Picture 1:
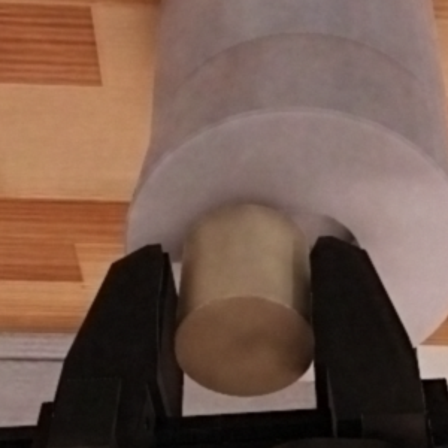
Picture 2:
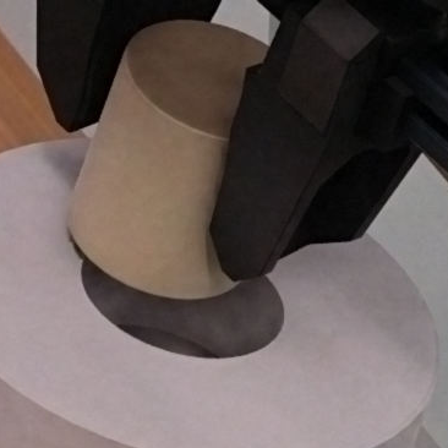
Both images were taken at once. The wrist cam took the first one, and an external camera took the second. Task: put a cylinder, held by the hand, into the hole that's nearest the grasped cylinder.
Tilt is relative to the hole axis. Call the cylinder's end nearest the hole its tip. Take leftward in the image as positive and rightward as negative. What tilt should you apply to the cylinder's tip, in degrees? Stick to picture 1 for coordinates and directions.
-3.8°

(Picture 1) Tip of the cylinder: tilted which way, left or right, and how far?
3.8° to the left

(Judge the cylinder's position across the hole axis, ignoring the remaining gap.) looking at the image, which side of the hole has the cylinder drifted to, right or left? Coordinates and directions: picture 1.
left

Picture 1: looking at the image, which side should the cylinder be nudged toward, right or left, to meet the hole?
right

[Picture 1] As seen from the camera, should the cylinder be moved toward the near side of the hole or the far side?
far

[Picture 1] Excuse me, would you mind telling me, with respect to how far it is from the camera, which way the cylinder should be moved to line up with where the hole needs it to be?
Farther from the camera

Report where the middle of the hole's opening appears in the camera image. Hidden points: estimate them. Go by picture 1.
(295, 264)

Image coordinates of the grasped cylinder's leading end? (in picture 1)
(246, 255)

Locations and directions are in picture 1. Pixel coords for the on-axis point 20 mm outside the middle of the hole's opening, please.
(291, 325)

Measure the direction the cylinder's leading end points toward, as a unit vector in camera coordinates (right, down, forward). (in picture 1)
[0.00, -0.67, 0.74]

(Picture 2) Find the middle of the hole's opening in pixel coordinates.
(182, 292)

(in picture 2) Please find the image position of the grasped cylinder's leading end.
(157, 238)

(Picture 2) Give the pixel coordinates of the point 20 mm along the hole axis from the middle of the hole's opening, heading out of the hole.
(218, 180)

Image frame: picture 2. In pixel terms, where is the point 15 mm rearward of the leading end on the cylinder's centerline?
(188, 158)

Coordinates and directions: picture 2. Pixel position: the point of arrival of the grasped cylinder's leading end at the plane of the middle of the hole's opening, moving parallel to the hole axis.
(155, 245)

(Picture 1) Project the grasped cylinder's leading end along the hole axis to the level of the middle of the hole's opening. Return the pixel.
(247, 251)

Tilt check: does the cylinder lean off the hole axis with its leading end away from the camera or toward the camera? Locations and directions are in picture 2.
away

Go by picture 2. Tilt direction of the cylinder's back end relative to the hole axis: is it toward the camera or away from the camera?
toward

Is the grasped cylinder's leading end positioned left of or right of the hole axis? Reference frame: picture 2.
left

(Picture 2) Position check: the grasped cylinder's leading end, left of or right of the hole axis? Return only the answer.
left

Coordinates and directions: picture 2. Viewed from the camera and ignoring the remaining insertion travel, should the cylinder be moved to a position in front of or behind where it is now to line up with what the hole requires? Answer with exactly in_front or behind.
in_front
